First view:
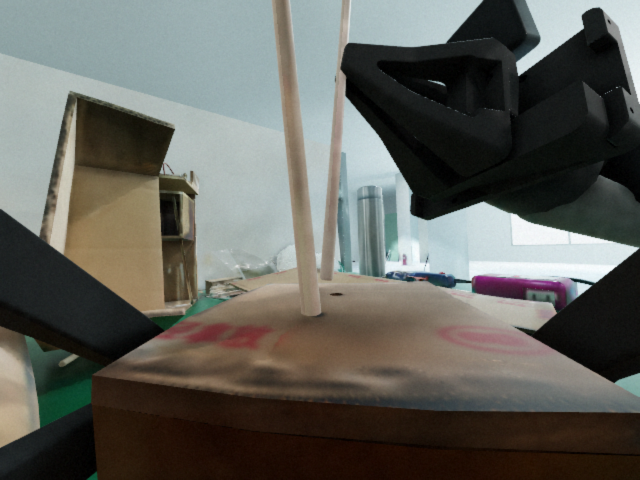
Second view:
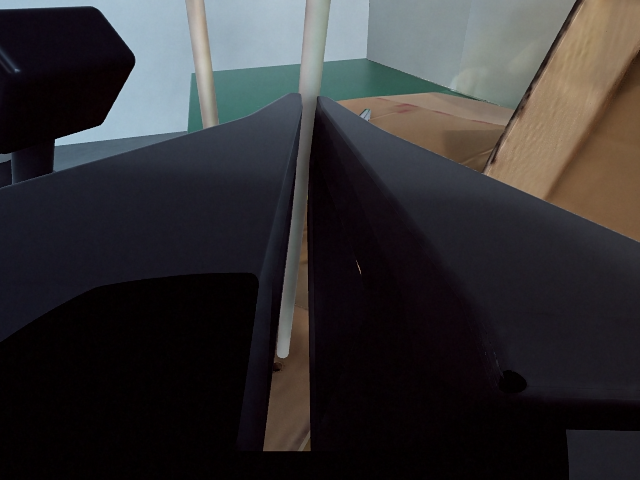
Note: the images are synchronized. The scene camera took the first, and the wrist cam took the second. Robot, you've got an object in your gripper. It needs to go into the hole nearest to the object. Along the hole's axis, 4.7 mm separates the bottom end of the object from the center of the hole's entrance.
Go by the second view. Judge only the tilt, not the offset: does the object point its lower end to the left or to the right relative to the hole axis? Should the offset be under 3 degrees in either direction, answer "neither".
Left

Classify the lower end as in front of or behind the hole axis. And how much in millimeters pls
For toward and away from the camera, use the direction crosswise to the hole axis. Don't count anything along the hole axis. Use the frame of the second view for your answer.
1.8 mm behind

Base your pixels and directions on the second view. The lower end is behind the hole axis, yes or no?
Yes

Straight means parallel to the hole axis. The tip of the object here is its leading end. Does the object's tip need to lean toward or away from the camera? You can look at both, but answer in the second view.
It needs to lean toward the camera.

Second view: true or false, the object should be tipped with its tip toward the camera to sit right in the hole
true

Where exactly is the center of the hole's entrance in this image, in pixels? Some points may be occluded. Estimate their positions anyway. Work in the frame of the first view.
(336, 294)

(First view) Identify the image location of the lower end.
(326, 280)

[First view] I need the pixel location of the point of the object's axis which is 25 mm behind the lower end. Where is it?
(331, 213)

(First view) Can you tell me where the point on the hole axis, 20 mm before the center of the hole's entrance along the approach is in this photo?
(334, 236)

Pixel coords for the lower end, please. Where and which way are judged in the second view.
(282, 353)

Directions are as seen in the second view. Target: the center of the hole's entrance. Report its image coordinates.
(276, 366)

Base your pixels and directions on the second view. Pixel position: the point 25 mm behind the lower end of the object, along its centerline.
(286, 315)

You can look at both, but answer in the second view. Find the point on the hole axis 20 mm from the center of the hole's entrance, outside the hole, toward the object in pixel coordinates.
(270, 330)

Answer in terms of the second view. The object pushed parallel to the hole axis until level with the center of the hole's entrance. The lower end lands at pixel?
(283, 361)

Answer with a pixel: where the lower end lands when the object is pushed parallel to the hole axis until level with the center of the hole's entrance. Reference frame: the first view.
(326, 293)

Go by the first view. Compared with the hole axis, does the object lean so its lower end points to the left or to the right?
Left

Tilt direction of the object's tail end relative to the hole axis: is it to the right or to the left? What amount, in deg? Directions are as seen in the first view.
5.9 degrees right
